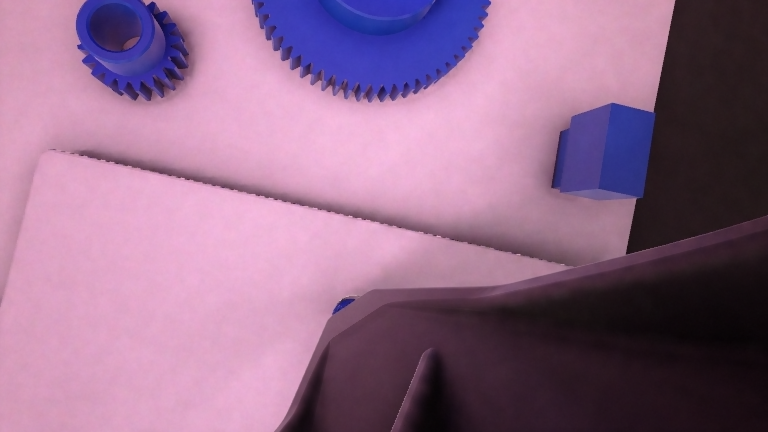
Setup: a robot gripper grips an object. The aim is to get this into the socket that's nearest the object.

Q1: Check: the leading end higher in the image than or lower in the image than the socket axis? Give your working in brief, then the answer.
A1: Leading end at (349, 315), socket at (353, 314)
Gap along the axis ≈ 7.3 mm
Pushed straight in, it lands at (345, 309)
Its miss has a component of 5.2 px toward the top of the picture
Scale that way ≈ 4.19 px/mm
Offset = 5.2 / 4.19 = 1.2 mm
=> Higher
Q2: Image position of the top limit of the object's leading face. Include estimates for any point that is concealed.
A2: (349, 297)
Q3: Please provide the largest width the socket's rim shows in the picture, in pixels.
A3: 38
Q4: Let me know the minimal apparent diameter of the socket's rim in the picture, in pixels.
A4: 37
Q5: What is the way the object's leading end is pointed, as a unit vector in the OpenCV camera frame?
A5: [-0.24, -0.14, 0.96]
